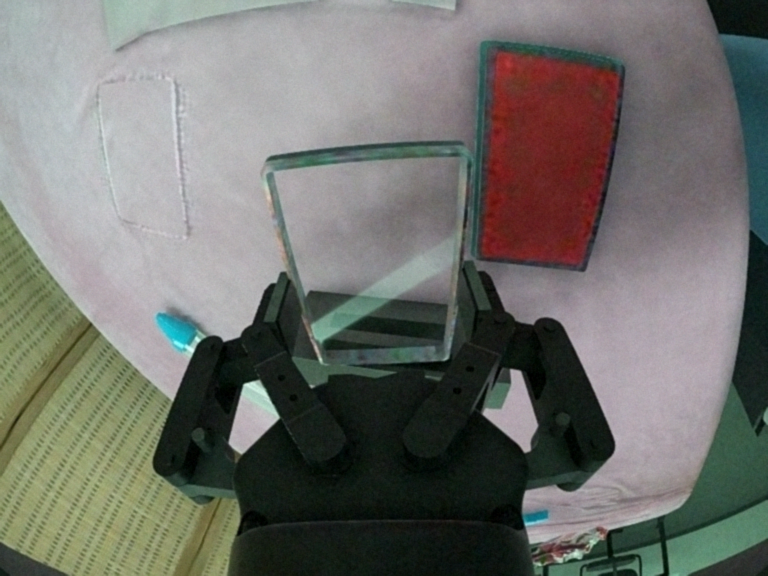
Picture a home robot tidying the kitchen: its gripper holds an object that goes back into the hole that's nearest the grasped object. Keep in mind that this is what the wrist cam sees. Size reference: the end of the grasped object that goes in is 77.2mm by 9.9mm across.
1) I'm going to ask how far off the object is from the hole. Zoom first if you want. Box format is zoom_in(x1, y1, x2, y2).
zoom_in(150, 20, 560, 430)
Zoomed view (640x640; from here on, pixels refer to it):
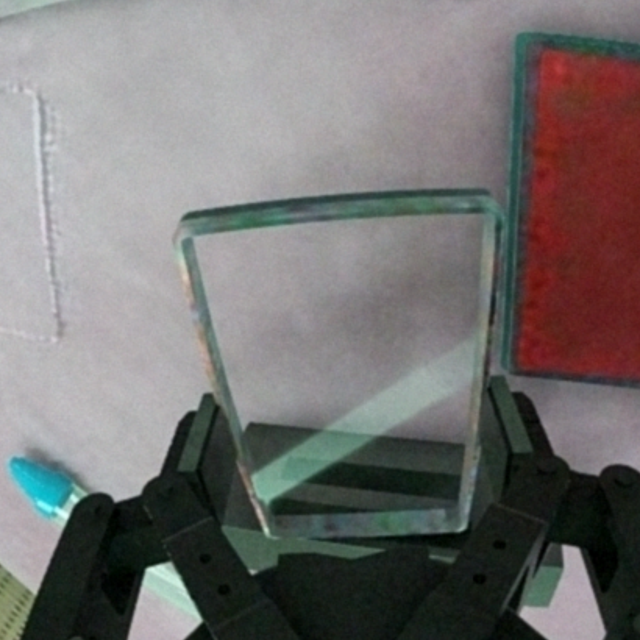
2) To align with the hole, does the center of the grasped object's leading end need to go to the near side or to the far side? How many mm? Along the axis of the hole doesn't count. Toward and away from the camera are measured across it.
3.6 mm to the far side
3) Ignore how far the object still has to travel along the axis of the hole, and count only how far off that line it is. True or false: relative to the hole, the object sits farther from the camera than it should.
False
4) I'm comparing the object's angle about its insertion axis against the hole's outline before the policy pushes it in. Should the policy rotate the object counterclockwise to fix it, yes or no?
No.
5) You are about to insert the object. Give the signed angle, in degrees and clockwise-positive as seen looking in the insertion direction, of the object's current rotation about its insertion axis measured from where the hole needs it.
-12°
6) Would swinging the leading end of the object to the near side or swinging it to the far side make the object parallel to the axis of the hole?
Near side
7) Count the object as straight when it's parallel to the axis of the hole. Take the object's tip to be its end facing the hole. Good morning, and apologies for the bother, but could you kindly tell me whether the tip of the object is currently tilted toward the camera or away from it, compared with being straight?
Away
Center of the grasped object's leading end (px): (365, 526)
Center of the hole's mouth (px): (366, 523)
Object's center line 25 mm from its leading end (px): (364, 487)
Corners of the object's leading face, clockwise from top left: (268, 519), (461, 511), (465, 532), (266, 540)
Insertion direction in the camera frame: [0.02, 0.79, 0.61]
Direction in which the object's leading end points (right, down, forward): [0.02, 0.71, 0.71]
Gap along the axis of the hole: 2.1 mm
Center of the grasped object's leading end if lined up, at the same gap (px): (366, 519)
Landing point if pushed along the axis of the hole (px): (365, 530)
